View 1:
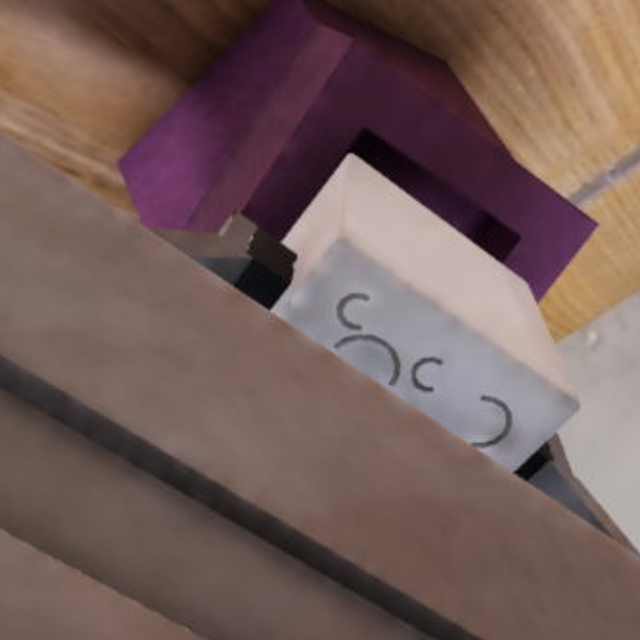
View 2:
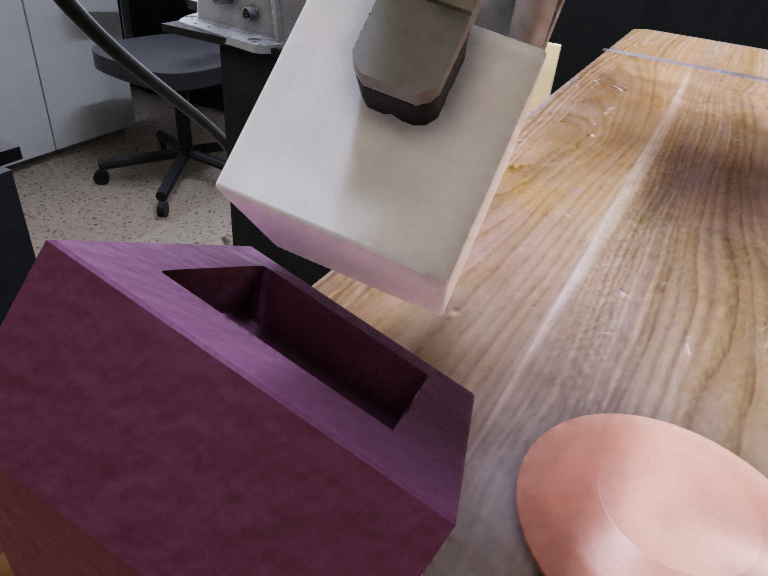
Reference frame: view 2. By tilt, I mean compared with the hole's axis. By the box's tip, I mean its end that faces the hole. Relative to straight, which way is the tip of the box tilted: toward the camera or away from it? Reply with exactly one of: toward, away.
toward
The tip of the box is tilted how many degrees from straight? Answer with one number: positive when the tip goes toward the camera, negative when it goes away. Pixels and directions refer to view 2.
+16°
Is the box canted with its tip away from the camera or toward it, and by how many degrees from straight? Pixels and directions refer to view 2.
Tip toward the camera, 16°
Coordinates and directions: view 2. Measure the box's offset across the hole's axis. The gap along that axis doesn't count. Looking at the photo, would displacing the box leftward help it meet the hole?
No
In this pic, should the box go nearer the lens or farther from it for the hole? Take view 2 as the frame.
Nearer
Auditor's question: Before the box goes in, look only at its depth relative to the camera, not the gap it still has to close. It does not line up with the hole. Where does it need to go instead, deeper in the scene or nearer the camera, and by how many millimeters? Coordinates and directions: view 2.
Nearer the camera, 7.8 mm
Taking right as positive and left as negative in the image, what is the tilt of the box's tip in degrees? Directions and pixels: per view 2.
7°
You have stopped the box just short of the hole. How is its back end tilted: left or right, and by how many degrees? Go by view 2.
Left, 7°
